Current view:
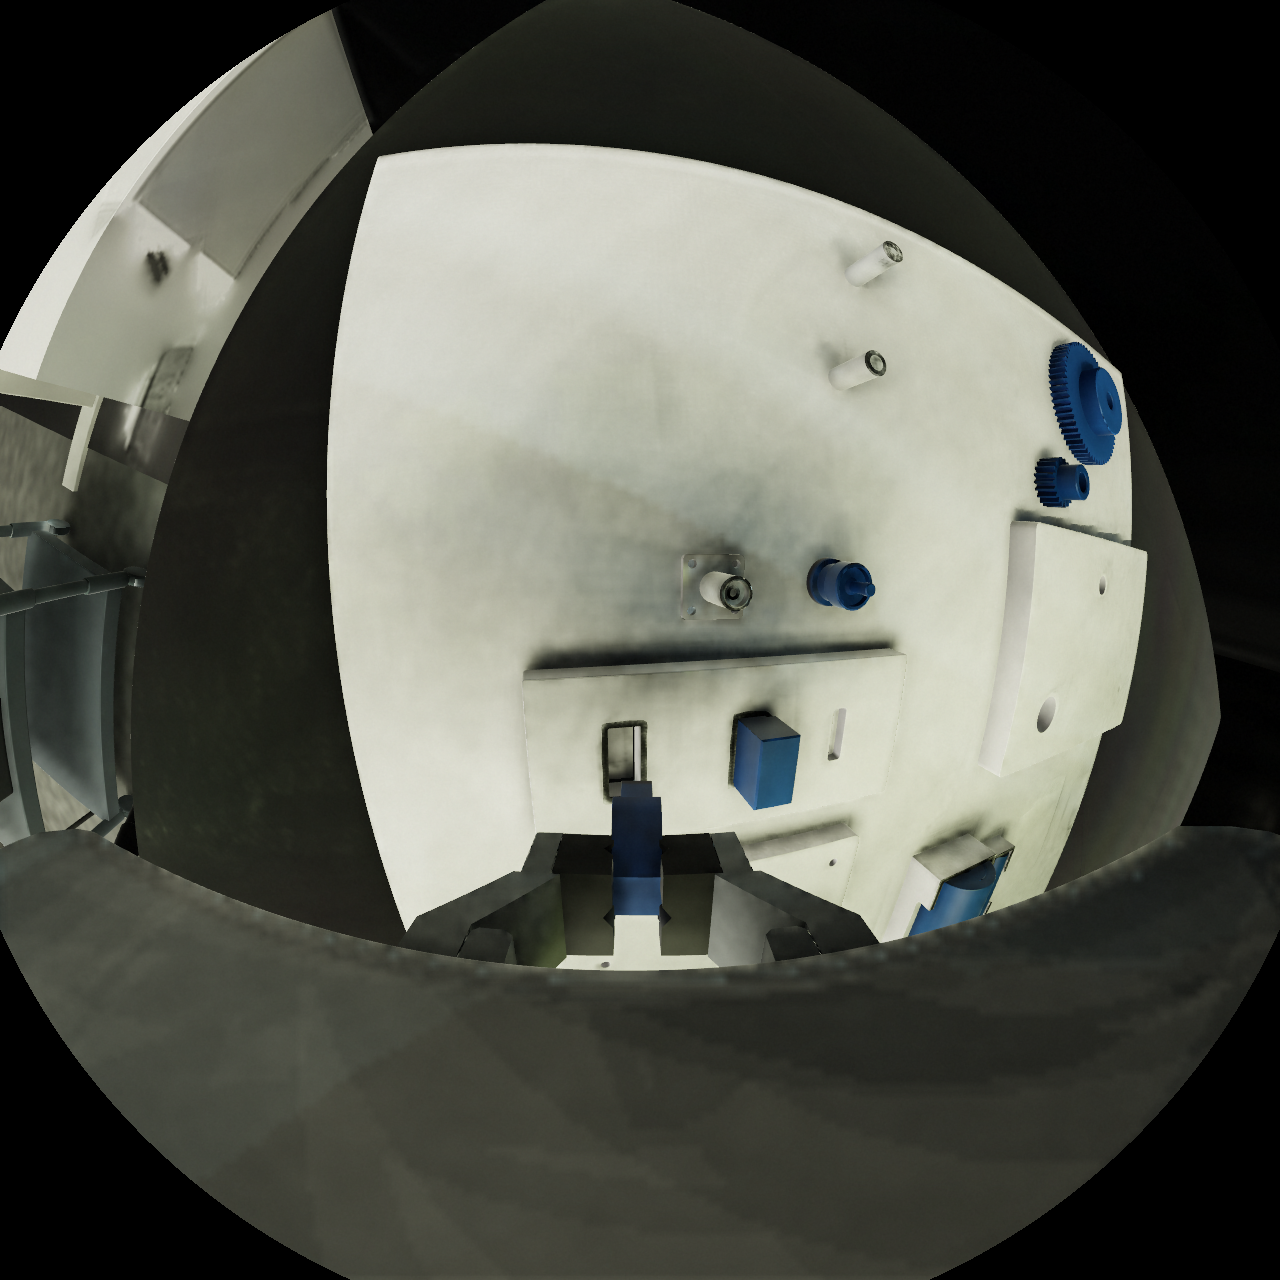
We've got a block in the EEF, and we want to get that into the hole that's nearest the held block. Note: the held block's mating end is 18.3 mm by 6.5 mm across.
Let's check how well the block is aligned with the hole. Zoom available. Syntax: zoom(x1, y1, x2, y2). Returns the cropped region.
zoom(490, 690, 740, 940)
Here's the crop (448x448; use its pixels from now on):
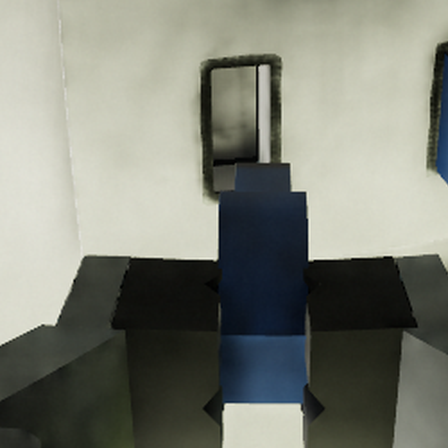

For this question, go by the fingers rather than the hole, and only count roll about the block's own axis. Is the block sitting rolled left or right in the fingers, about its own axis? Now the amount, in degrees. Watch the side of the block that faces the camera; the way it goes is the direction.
0°

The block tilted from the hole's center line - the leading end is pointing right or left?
Right

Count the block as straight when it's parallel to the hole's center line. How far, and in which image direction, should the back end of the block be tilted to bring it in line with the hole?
11° to the right

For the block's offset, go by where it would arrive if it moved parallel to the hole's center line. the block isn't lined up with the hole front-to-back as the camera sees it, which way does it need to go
forward, toward the camera

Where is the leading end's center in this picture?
[262, 225]

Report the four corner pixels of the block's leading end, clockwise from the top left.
[235, 162], [290, 162], [286, 283], [236, 282]

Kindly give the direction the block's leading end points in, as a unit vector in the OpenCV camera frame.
[-0.01, -0.23, 0.97]

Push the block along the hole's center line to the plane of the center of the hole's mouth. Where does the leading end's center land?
[230, 142]

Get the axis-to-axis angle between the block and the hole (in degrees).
12
